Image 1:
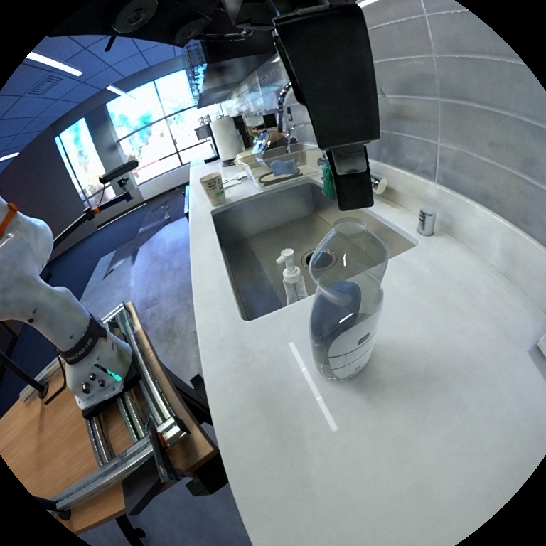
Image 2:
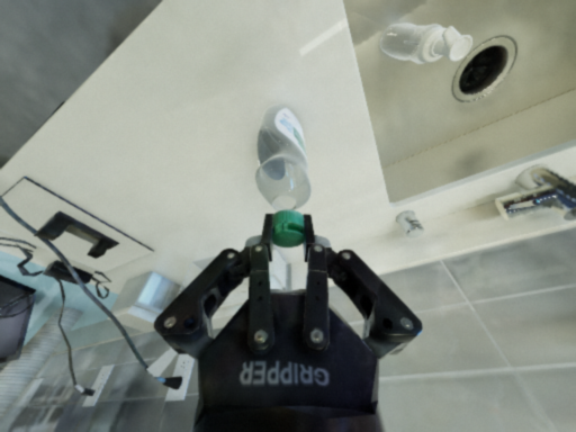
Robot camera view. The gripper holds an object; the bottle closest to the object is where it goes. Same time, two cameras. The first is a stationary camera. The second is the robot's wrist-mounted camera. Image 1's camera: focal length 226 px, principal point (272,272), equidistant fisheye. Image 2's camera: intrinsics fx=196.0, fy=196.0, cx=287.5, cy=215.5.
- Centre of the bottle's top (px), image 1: (349,230)
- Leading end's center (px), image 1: (344,194)
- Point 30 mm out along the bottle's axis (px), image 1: (348,190)
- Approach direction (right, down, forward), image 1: [0.21, 0.74, 0.64]
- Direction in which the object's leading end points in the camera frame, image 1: [0.03, 0.72, 0.69]
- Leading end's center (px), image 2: (287,219)
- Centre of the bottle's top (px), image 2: (284,202)
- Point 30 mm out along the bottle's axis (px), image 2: (284,224)
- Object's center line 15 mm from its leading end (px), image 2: (287,234)
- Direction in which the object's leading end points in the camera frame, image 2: [0.00, -0.82, 0.57]
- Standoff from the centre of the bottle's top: 26 mm
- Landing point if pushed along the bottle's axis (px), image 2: (287,200)
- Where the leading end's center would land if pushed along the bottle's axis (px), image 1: (346,227)
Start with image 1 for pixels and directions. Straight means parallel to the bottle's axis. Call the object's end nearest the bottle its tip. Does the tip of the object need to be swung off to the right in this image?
Yes.
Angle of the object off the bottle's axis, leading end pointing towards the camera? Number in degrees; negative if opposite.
0.0
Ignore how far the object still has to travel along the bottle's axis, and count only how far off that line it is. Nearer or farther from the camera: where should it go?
nearer
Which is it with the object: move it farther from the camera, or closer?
Move it closer to the camera, 3 mm.
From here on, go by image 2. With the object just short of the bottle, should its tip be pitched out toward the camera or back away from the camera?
Back away from the camera
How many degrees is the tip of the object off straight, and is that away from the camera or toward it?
10.6°, toward the camera
